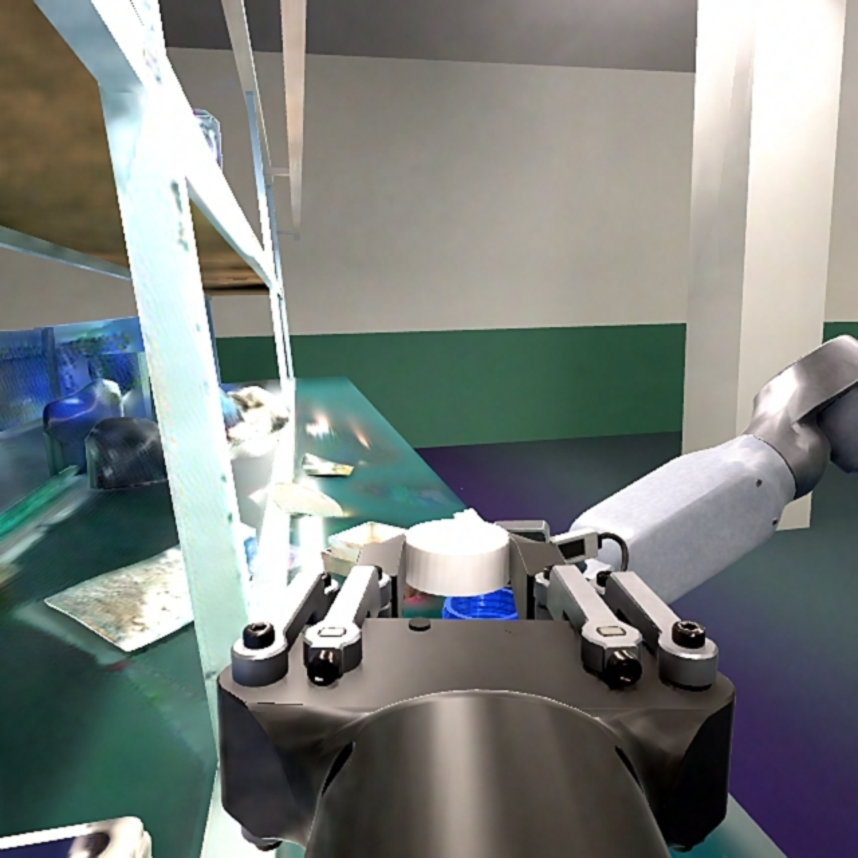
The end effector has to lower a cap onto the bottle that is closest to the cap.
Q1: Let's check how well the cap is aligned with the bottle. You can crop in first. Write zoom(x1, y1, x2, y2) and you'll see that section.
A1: zoom(340, 470, 570, 700)
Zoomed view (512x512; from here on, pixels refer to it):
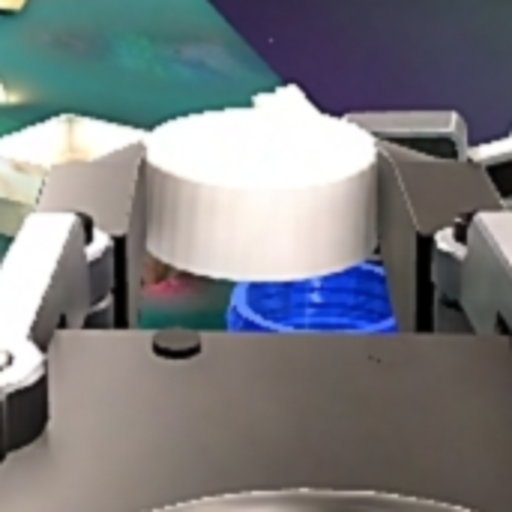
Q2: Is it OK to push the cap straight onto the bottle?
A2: Not yet. Shift the cap 10.0 mm right and 9.3 mm farther from the camera. Then push it straight on.
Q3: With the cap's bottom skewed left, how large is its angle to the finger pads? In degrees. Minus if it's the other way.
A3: 0
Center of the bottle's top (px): (324, 294)
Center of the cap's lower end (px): (259, 235)
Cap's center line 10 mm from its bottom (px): (260, 173)
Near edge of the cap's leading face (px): (257, 283)
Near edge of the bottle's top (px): (327, 337)
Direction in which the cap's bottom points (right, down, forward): [0.00, 0.99, 0.15]
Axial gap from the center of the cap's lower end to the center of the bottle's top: 14.0 mm
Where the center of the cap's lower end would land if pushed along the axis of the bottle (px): (261, 320)
